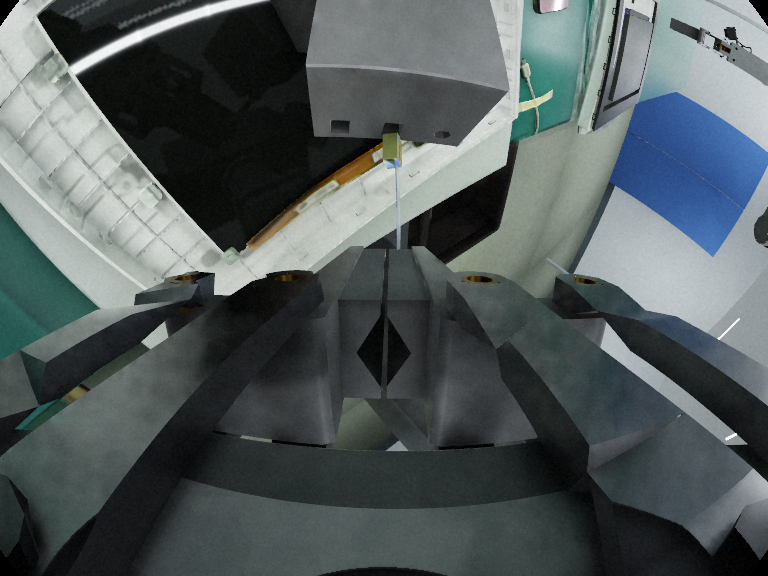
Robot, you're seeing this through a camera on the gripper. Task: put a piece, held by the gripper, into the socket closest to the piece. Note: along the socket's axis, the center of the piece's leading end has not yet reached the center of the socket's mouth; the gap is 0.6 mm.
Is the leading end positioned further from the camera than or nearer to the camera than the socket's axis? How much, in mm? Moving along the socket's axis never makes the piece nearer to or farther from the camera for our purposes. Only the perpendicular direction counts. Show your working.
Leading end at (392, 137), socket at (392, 129)
Gap along the axis ≈ 0.6 mm
Pushed straight in, it lands at (392, 136)
Its miss has a component of 7.0 px further from the camera
Scale that way ≈ 1.18 px/mm
Offset = 7.0 / 1.18 = 5.9 mm
Final answer: further, 5.9 mm
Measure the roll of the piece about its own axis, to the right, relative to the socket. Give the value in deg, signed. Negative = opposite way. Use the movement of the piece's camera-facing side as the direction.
-22
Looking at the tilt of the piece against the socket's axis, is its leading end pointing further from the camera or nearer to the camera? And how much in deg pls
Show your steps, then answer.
If it were straight, the piece would be seen about 64° from end-on
It's seen about 59° from end-on
Its back end leans 64 - 59 = 5° nearer to the camera, so its leading end points further from the camera
Final answer: further, 5°
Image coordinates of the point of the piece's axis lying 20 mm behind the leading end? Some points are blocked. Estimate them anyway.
(392, 185)
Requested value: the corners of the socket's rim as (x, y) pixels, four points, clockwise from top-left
(384, 122), (404, 124), (398, 136), (380, 134)
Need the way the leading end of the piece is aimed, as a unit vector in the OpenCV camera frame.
[0.01, -1.00, 0.08]
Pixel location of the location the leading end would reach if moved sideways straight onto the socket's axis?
(392, 131)
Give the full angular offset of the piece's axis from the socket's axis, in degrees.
5°
